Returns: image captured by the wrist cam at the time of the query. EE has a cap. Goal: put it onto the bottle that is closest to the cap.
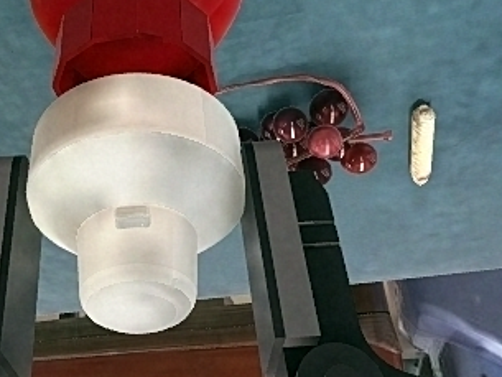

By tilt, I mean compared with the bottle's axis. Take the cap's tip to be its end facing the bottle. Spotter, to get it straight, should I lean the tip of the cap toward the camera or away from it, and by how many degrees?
Toward the camera, 9°
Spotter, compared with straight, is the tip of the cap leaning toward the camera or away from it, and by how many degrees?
Away from the camera, 9°
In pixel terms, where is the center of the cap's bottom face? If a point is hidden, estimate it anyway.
(136, 148)
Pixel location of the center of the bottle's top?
(134, 88)
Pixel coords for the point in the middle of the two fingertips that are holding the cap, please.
(136, 197)
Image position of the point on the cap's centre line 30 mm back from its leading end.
(137, 278)
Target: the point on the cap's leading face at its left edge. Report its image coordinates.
(33, 148)
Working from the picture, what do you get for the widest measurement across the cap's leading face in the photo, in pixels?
206 px
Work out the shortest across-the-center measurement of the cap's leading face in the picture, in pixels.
137 px
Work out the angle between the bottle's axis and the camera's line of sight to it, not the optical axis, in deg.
52°
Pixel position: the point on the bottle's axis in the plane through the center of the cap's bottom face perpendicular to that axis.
(133, 147)
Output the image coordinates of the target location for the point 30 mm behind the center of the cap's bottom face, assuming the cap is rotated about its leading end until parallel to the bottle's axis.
(135, 291)
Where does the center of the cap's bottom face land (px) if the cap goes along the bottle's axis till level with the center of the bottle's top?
(136, 88)
